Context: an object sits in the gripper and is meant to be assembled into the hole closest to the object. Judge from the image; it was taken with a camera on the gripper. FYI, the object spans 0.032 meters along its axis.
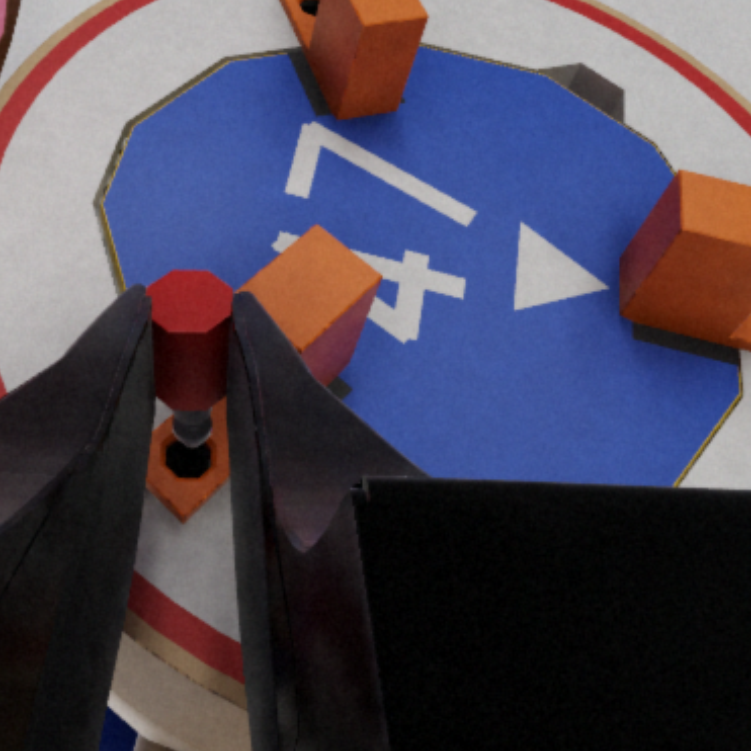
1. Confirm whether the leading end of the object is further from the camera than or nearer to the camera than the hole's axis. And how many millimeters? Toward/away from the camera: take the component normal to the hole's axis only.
Nearer, 2.2 mm
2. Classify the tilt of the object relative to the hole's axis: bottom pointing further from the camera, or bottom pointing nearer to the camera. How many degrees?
Nearer, 10.6 degrees
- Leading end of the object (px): [192, 442]
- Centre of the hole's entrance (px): [188, 454]
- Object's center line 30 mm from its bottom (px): [188, 307]
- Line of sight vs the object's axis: 36.7 degrees
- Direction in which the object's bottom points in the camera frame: [0.01, 0.77, 0.64]
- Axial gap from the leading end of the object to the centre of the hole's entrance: 9.3 mm
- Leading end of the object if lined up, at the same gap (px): [193, 428]
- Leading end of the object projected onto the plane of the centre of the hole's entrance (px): [188, 467]
